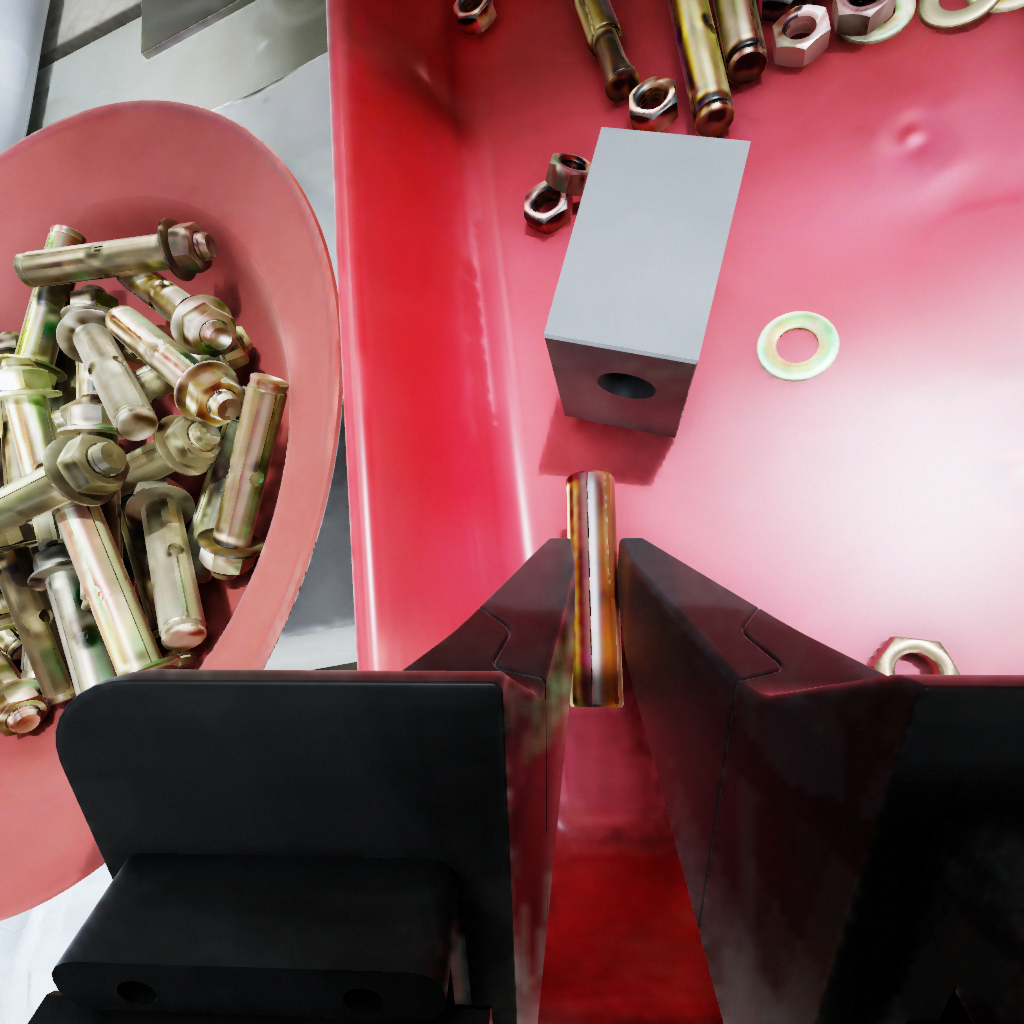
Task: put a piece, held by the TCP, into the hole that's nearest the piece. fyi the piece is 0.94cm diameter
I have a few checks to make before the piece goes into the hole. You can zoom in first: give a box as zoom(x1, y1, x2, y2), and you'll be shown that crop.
zoom(400, 340, 730, 670)
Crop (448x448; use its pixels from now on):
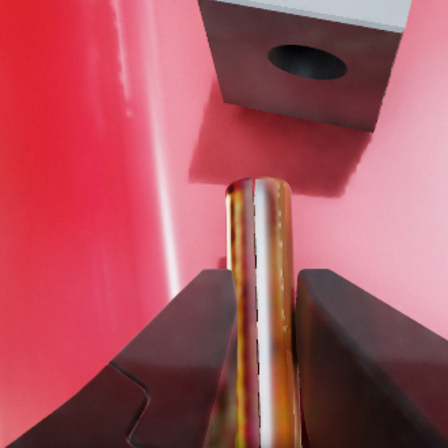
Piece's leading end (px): x=258, y=187
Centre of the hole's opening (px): x=306, y=63
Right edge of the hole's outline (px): x=347, y=72
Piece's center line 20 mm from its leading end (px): x=261, y=325
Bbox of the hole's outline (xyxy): [267, 44, 347, 79]
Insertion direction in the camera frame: [0.26, -0.96, 0.14]
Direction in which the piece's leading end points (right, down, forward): [0.01, -0.95, 0.30]

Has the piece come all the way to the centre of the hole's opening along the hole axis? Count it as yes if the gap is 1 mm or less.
No
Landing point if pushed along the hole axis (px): x=287, y=72

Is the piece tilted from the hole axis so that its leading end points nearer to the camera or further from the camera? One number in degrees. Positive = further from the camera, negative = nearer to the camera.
+8

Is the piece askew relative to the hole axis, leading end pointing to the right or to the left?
Left

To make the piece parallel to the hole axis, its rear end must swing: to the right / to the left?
Left

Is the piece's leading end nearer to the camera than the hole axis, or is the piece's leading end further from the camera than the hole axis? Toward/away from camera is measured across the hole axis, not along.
Further

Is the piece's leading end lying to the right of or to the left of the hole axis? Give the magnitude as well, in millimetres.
2.3 mm left

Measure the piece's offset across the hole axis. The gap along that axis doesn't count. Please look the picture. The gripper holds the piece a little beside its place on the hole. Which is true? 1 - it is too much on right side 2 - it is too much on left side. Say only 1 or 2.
2
